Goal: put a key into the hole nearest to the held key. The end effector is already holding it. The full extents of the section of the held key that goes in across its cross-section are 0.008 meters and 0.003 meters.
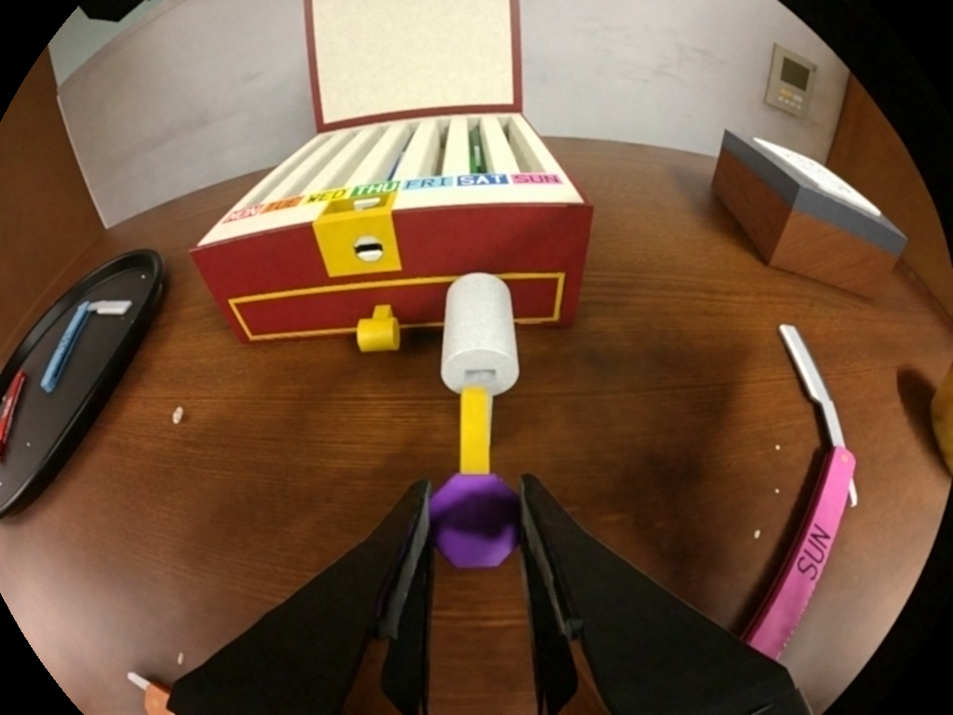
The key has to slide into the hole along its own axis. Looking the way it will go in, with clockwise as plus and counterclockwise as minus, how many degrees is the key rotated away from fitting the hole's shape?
+8°
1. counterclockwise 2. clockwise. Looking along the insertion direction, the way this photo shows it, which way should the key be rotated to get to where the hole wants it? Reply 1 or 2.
1
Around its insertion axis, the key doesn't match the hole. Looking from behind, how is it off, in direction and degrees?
Clockwise by 8°
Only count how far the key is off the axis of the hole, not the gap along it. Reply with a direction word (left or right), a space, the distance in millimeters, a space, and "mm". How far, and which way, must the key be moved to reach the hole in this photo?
right 1.9 mm
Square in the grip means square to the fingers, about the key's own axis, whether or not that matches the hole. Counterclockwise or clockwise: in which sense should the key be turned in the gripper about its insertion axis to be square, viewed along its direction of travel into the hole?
Counterclockwise
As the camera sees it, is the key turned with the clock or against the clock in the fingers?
with
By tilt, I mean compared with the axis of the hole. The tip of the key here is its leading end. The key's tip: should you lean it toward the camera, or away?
away
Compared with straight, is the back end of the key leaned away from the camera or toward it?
Away from the camera
